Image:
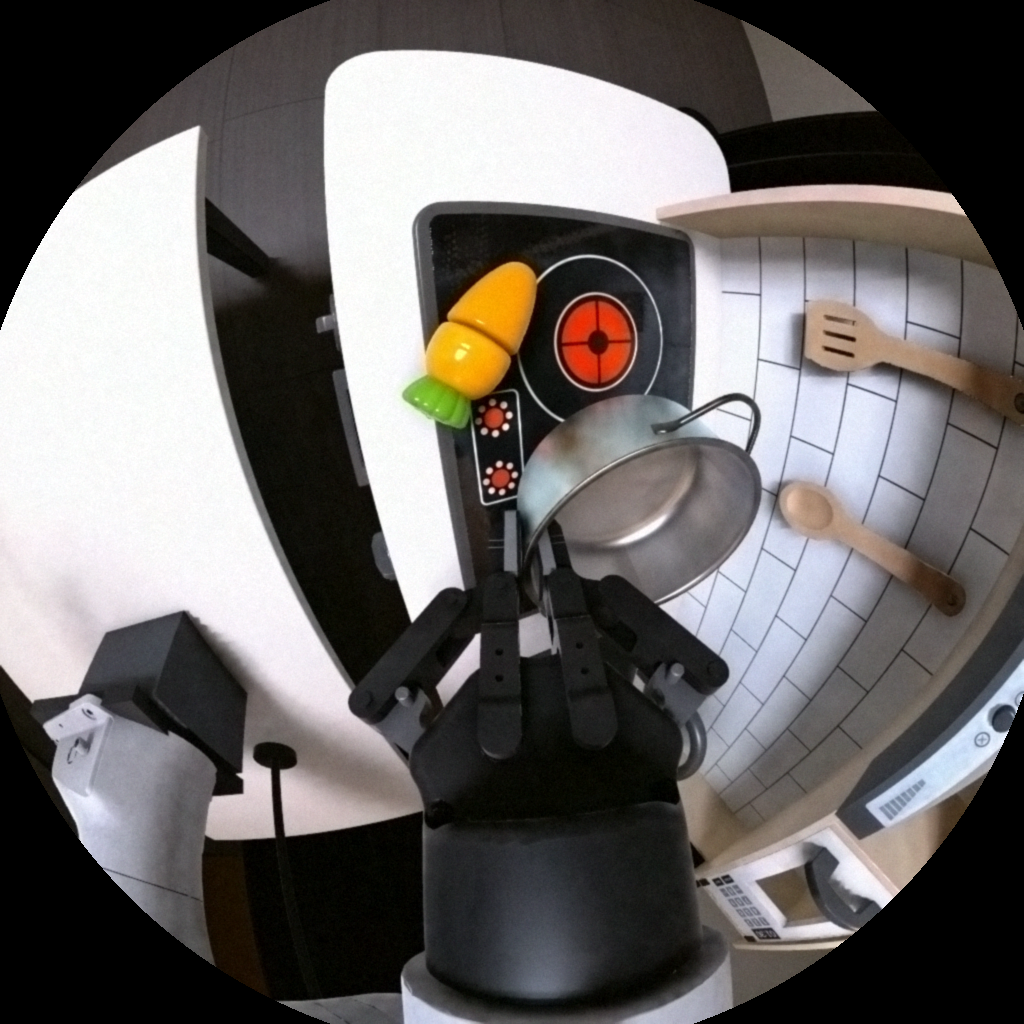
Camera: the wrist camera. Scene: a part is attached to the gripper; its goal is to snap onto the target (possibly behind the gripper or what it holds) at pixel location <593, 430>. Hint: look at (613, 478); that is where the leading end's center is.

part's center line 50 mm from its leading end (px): (651, 548)
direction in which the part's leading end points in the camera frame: [-0.17, -0.69, 0.70]
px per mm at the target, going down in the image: 1.6
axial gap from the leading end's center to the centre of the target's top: 42.4 mm
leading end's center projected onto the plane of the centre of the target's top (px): (572, 454)
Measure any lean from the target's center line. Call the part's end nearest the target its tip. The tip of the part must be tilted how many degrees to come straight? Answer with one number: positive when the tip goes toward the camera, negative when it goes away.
+3.4°
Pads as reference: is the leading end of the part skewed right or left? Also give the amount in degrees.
left, 6.8°
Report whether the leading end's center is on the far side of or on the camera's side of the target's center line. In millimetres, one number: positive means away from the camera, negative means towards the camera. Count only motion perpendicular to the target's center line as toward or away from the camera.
-6.1
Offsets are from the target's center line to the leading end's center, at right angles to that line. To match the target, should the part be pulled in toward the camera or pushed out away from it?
Pushed out
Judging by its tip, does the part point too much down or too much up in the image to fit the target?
up
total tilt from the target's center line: 20.7°
